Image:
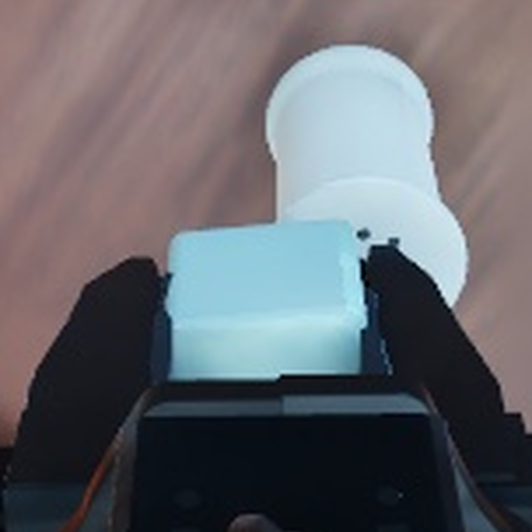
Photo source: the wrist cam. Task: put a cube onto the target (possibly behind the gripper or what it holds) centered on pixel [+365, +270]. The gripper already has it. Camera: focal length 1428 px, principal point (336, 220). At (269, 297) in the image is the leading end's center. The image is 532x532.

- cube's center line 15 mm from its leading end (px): (270, 358)
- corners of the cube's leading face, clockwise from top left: (169, 228), (351, 212), (362, 361), (190, 377)
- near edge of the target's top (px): (362, 179)
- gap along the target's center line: 6.7 mm
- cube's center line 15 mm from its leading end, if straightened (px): (269, 359)
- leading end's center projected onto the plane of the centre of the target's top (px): (268, 271)
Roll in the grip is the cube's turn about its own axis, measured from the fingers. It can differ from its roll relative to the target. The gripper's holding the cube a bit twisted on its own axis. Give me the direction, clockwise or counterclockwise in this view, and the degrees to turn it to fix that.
Clockwise, 6°
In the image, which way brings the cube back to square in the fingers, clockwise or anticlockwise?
clockwise
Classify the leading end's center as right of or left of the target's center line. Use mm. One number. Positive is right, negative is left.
-13.9
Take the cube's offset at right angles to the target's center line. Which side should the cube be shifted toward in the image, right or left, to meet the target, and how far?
Right, 13.9 mm
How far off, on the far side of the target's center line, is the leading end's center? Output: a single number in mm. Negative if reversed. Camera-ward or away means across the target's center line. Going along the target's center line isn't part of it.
-0.7
